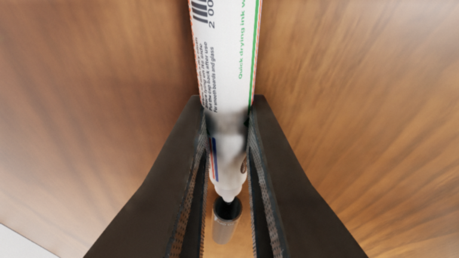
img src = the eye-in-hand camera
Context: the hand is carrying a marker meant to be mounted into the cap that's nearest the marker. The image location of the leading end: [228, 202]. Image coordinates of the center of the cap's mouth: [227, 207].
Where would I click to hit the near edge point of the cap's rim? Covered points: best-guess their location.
[224, 219]
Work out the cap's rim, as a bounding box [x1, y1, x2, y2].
[214, 194, 240, 220]
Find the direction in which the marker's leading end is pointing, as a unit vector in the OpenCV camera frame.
[0.00, 0.69, 0.72]
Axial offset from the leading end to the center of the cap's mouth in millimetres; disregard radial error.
1.5 mm
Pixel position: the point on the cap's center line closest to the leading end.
[228, 205]
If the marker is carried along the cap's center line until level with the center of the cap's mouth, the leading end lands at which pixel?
[228, 204]
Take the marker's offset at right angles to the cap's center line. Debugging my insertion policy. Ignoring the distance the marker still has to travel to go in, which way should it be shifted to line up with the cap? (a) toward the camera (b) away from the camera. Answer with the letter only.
a
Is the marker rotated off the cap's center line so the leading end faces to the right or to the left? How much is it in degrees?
6.3° right
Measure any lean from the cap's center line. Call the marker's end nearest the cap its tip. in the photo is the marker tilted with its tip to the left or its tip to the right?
right
